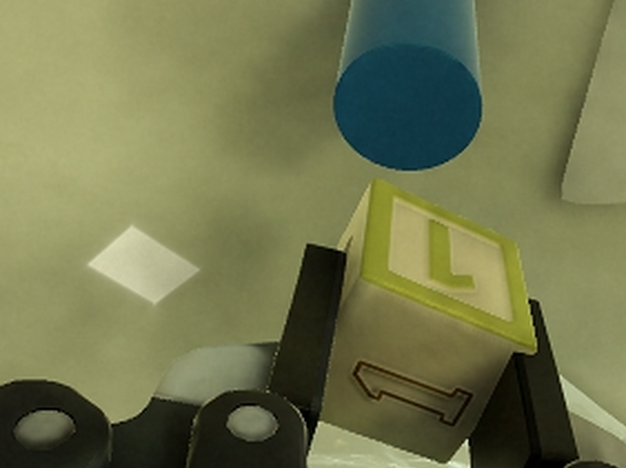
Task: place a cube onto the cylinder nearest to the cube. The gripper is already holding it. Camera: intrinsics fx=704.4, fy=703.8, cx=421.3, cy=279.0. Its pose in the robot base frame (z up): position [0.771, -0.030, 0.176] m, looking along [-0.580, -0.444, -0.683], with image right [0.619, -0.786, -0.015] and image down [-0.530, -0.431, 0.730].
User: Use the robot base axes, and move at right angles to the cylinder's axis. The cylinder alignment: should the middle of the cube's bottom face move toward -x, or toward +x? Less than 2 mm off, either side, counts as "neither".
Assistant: +x

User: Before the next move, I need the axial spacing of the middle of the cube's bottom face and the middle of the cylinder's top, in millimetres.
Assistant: 24 mm

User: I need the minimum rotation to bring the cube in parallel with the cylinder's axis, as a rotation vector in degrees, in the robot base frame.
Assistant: [6, -8, 0]

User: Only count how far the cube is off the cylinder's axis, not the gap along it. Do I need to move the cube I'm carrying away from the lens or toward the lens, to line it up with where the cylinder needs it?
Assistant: I need to move it toward the lens.

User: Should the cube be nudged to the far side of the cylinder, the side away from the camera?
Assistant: No

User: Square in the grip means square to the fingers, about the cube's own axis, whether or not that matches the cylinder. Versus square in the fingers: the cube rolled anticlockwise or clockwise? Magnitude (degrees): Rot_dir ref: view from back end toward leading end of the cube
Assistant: Clockwise, 10°

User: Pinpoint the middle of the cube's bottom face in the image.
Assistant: (411, 270)

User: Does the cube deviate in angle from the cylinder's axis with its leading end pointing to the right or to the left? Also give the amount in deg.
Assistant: 0°

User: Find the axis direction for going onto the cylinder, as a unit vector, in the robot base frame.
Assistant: [0.00, 0.00, -1.00]

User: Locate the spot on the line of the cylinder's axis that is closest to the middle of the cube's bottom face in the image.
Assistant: (403, 194)

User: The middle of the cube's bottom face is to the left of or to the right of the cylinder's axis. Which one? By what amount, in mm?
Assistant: Right, 2 mm

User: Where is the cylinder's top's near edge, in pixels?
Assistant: (410, 43)

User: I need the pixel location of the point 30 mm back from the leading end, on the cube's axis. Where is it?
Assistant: (406, 383)

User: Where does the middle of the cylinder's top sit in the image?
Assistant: (407, 113)

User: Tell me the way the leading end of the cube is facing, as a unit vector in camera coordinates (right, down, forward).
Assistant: [0.01, -0.59, 0.80]

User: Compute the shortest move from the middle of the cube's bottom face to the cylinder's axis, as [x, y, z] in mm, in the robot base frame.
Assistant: [14.0, 12.3, 0.0]

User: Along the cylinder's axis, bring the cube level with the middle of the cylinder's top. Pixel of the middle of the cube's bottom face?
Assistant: (414, 188)

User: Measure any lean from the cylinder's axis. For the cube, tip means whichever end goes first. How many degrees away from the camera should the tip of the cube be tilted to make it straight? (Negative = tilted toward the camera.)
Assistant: -10°
